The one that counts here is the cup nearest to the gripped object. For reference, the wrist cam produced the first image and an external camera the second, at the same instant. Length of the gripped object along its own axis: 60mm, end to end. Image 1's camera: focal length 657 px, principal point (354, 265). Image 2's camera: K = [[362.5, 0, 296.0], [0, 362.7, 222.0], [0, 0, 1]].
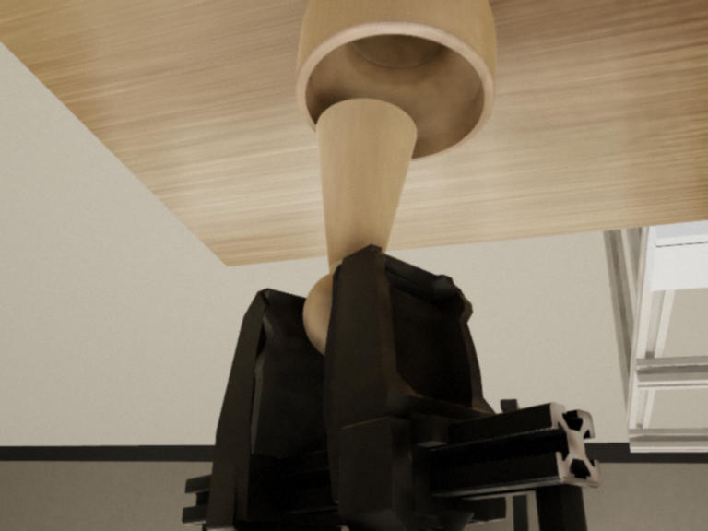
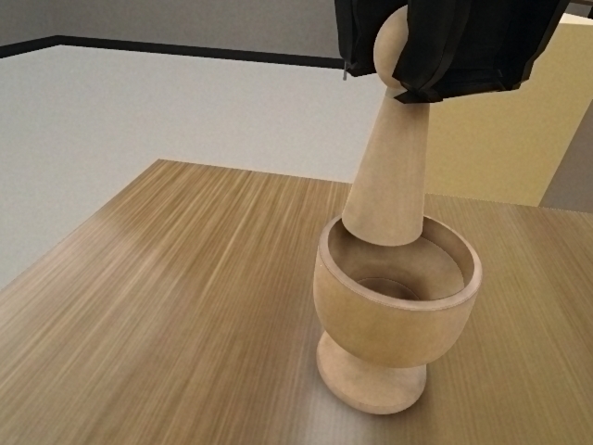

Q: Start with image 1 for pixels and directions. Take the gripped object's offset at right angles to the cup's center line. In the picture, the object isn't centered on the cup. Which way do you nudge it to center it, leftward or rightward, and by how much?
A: Rightward, 6.2 mm
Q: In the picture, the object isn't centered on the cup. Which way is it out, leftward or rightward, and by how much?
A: Leftward, 6.2 mm
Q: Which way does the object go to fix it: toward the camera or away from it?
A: Toward the camera, 8.0 mm.
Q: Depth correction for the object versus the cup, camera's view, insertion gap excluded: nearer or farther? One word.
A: nearer
